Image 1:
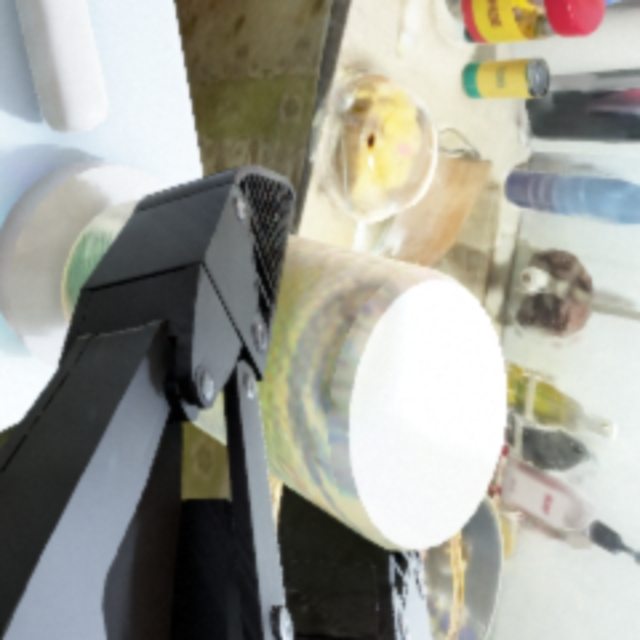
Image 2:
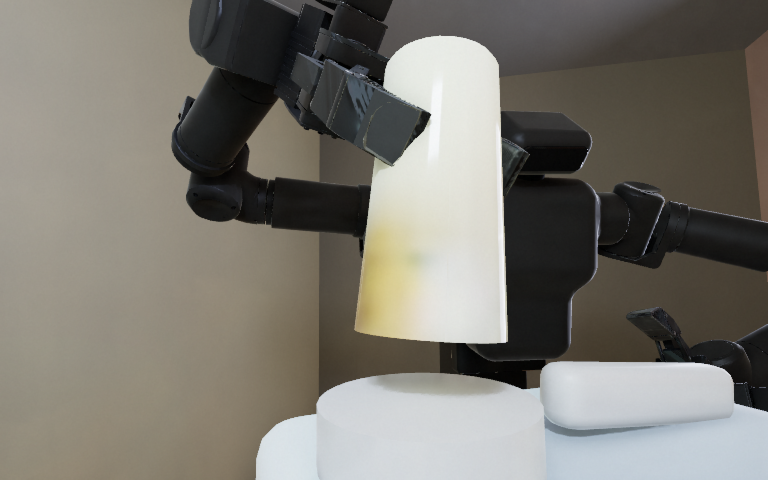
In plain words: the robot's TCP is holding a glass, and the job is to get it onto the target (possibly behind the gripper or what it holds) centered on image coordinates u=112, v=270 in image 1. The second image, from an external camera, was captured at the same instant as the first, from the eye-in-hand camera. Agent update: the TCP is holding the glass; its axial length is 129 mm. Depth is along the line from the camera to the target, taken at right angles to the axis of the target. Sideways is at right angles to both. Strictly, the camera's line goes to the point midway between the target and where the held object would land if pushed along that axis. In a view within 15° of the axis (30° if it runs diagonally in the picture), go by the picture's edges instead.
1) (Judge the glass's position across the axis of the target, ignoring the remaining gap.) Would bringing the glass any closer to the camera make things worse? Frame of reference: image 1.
Yes
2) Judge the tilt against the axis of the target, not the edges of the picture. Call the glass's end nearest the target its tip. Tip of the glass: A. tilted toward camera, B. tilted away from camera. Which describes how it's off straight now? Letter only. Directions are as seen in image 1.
B
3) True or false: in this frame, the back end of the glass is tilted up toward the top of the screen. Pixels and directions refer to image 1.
True
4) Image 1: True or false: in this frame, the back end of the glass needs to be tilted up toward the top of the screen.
False
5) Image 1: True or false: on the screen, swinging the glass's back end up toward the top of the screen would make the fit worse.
True
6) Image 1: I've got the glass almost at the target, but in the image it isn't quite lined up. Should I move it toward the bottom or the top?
bottom
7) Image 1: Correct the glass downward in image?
Yes
